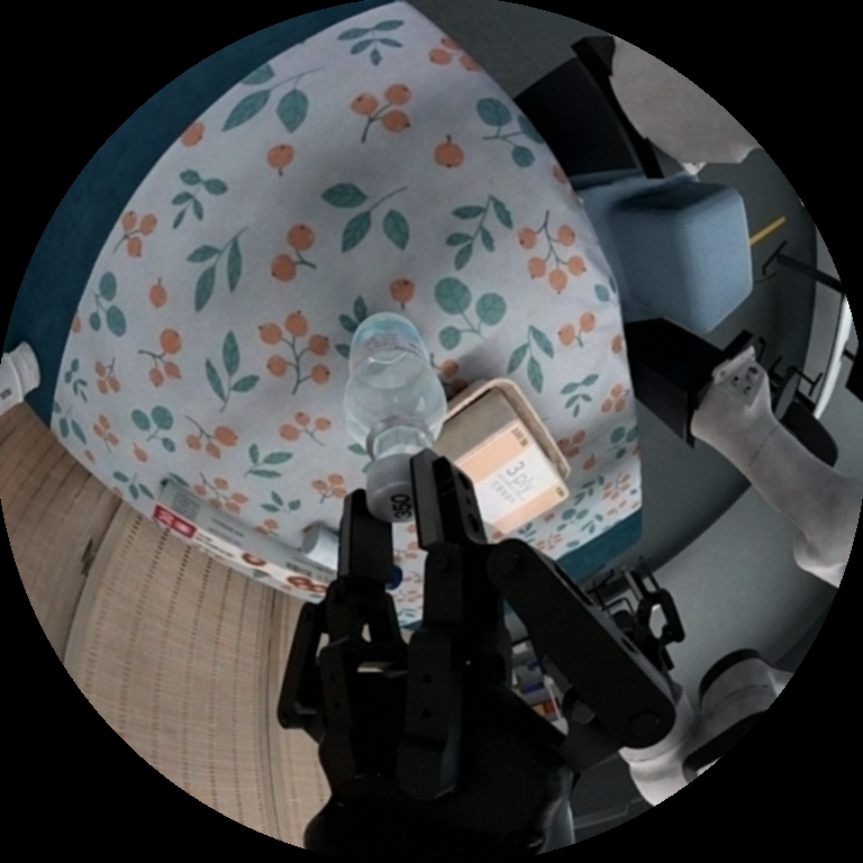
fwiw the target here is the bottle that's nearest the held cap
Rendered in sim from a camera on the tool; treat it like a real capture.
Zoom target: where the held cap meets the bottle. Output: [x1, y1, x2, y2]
[340, 400, 460, 520]
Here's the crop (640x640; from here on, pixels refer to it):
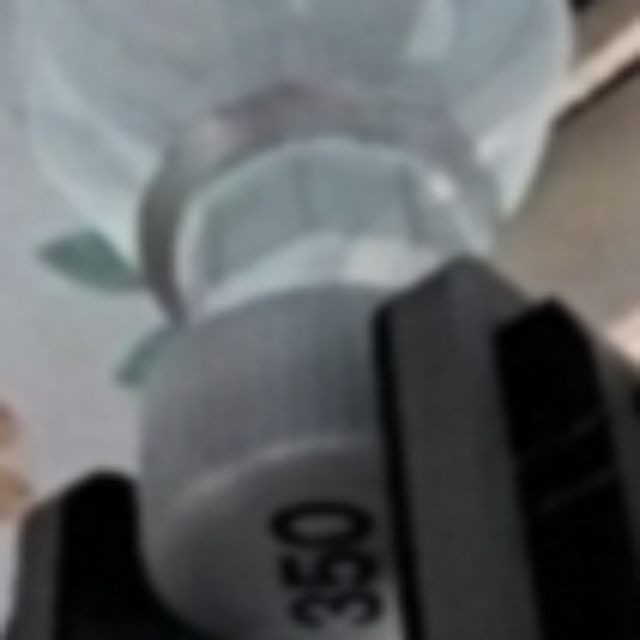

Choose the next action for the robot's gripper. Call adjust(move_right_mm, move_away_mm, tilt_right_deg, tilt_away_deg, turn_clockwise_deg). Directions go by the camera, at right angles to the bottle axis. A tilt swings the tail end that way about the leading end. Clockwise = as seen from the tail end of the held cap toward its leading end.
adjust(1.8, -0.2, 1, -8, 0)
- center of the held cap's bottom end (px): (326, 407)
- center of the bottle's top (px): (339, 347)
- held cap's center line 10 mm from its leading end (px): (340, 513)
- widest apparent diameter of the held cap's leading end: 378 px
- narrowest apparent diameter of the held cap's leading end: 229 px
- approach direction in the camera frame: [-0.18, -0.58, 0.79]
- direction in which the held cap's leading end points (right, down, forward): [-0.17, -0.69, 0.70]
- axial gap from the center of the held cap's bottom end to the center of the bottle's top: 6.4 mm
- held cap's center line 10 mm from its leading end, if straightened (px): (340, 501)
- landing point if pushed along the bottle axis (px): (317, 352)
